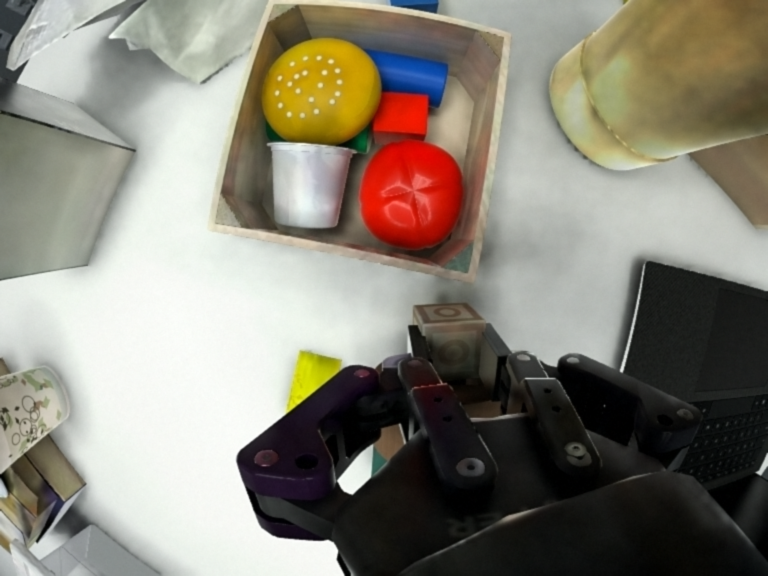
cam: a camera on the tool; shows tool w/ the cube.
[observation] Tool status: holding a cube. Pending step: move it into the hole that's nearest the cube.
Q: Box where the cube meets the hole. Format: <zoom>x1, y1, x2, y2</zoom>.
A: <zoom>400, 300, 510, 410</zoom>
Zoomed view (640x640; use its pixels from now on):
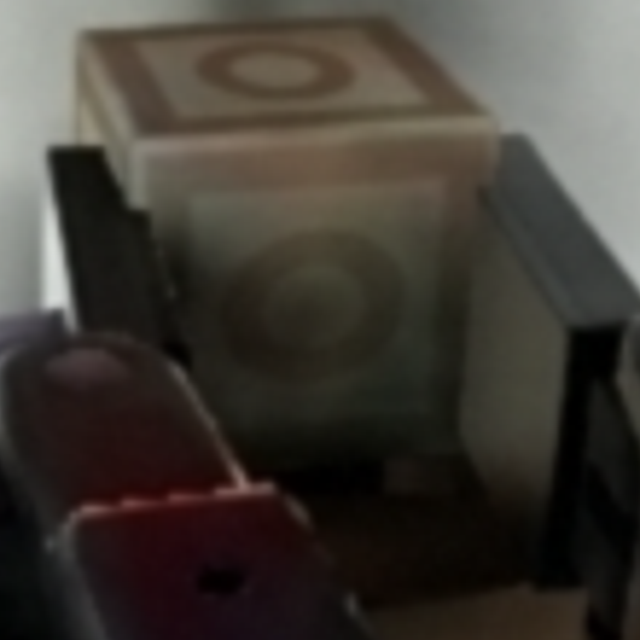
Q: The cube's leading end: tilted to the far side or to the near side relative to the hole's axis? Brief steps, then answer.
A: If it were straight, the cube would be seen about 70° from end-on
It's seen about 63° from end-on
Its back end leans 70 - 63 = 7° to the near side, so its leading end points to the far side
Answer: far side
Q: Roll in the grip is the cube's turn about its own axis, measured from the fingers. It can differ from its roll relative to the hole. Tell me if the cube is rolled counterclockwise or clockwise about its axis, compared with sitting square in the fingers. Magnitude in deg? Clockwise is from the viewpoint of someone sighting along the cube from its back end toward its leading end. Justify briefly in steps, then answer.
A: Across its leading end, its midline runs from [96, 403] to [423, 376]
Square in the fingers, that would run from [94, 397] to [426, 382]
So it's rolled about 4° counterclockwise
Answer: 4° counterclockwise
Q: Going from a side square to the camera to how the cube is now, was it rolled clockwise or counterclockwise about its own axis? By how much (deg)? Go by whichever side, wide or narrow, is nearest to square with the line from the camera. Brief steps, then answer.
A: Across its leading end, its midline runs from [96, 403] to [423, 376]
Square to the camera, that would run from [94, 383] to [430, 395]
So it's rolled about 15° counterclockwise
Answer: 15° counterclockwise
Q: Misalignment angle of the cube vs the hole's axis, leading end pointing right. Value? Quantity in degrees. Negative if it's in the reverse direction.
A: 2
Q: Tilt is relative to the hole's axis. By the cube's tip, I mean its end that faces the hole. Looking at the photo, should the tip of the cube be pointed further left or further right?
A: It should be pointed further left.
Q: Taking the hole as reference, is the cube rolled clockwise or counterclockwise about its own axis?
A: counterclockwise
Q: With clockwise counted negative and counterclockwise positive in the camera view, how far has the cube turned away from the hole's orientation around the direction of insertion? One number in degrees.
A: +7°
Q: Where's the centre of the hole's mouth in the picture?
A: [253, 424]
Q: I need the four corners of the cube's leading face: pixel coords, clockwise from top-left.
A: [70, 330], [376, 308], [476, 455], [125, 487]
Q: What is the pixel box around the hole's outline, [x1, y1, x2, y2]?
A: [74, 361, 459, 493]
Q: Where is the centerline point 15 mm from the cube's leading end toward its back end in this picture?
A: [269, 230]
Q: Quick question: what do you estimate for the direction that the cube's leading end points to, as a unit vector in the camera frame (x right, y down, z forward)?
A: [0.02, 0.97, 0.25]
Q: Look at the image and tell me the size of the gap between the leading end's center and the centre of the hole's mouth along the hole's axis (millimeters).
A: 3.2
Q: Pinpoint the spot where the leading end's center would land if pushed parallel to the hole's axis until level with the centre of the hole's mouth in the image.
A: [260, 425]
